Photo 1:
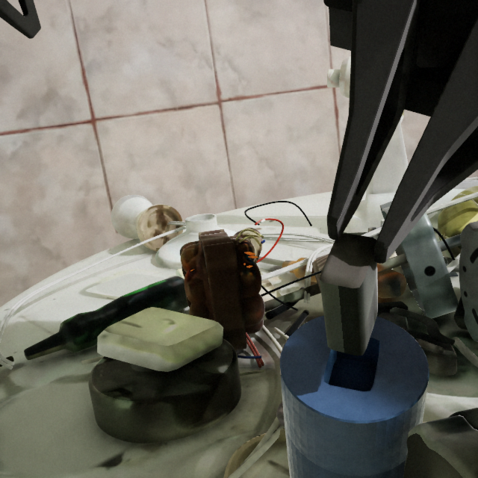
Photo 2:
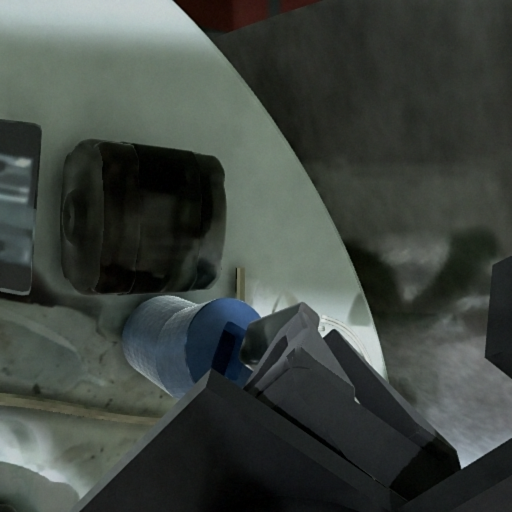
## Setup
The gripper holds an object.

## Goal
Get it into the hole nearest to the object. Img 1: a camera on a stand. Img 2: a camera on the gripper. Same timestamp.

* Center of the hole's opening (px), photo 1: (352, 360)
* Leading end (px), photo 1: (353, 329)
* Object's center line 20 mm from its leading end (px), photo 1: (351, 292)
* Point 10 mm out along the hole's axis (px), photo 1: (353, 340)
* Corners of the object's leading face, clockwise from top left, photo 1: (344, 302), (379, 309), (363, 359), (325, 350)
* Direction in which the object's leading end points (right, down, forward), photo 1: [0.18, 0.72, 0.67]
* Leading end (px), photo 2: (251, 347)
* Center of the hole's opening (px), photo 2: (232, 350)
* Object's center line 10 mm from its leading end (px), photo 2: (265, 342)
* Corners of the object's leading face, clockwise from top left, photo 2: (247, 320), (266, 335), (254, 374), (235, 359)
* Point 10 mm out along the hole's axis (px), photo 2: (243, 348)
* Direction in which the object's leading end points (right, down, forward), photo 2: [-0.67, 0.35, 0.65]
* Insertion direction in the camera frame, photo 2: [-0.61, 0.23, 0.76]
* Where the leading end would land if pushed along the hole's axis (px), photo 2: (232, 349)
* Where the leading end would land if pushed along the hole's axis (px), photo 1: (352, 361)
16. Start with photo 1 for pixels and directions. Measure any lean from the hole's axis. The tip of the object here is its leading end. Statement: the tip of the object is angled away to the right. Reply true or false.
true
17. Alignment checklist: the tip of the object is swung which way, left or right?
right
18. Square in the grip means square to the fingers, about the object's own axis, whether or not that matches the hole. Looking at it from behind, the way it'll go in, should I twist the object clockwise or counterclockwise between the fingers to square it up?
clockwise
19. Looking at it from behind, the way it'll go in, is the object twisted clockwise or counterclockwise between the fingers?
counterclockwise
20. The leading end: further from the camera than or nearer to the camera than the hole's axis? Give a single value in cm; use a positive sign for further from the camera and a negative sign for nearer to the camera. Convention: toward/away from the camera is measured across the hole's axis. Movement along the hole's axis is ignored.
-0.03
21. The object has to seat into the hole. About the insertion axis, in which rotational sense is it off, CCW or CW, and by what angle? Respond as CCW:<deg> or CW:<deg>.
CW:6.2
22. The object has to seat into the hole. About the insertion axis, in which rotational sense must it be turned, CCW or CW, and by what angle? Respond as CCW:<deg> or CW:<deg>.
CCW:6.2
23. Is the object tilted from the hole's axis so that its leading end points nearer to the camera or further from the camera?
Further
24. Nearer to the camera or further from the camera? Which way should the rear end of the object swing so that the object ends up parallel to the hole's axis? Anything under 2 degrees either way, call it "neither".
Further
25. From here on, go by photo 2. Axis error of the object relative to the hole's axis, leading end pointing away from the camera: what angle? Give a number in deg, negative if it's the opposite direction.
-6.9
